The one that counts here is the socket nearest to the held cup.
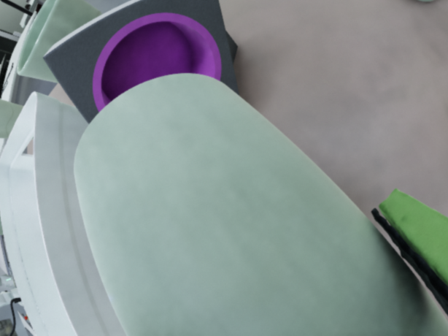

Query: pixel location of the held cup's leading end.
[161, 150]

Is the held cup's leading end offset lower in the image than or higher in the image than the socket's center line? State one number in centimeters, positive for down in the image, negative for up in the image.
+0.13

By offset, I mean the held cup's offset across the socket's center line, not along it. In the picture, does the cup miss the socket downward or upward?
It misses downward in the picture.

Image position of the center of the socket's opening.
[162, 81]

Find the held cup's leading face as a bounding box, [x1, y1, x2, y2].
[73, 70, 234, 202]

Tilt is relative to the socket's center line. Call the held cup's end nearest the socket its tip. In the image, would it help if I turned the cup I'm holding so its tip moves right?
Yes

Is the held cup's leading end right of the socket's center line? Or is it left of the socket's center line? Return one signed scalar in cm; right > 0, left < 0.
-2.03

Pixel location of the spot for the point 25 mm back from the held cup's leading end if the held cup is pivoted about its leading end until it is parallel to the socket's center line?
[190, 197]

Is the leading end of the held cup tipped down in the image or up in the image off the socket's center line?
Up

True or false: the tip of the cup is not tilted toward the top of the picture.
False

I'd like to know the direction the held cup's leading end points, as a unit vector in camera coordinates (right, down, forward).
[-0.56, -0.73, 0.40]

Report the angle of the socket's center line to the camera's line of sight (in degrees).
27

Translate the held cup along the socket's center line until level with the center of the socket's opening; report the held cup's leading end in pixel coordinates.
[130, 94]
